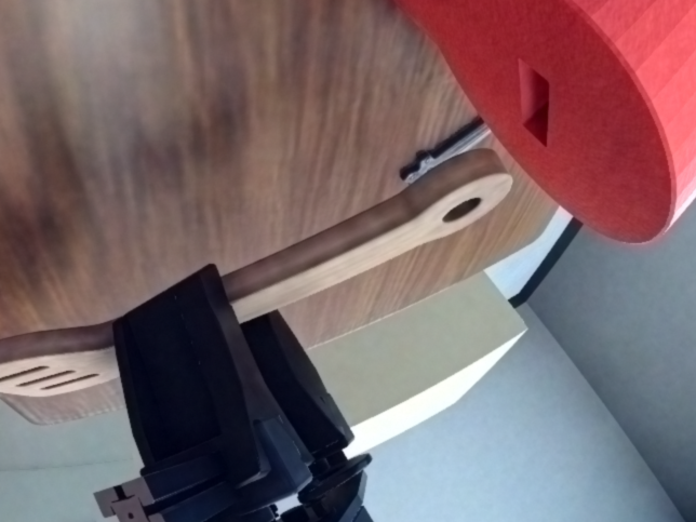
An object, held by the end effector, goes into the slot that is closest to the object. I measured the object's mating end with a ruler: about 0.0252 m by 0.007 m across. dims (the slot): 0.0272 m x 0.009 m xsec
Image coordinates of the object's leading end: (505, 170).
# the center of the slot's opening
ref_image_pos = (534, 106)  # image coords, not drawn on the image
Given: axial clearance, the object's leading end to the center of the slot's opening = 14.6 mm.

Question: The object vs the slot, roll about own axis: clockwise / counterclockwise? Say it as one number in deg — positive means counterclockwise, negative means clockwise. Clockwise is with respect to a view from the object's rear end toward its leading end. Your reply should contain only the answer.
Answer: -4
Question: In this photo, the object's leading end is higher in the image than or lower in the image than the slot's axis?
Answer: lower
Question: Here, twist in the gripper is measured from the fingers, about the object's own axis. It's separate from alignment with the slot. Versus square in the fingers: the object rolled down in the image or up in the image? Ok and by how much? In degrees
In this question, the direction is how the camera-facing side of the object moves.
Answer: up, 5°
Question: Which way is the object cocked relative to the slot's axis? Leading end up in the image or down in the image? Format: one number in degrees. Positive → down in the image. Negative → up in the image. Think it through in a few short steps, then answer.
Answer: Leading end at (505, 170)
50 mm back along its center line: (300, 272)
If it were straight, that would be at (320, 310)
The difference has a component of 43.2 px up in the image
At about 4.52 px/mm, that's 43.2 / 4.52 = 9.6 mm
Its rear end leans asin(9.6 / 50) = 11° that way, so its leading end points down in the image
=> 11
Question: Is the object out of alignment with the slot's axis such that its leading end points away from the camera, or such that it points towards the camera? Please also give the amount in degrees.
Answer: towards, 1°
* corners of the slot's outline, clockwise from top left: (518, 57), (549, 82), (546, 147), (522, 124)
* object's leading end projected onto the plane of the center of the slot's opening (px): (551, 128)
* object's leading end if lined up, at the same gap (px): (487, 146)
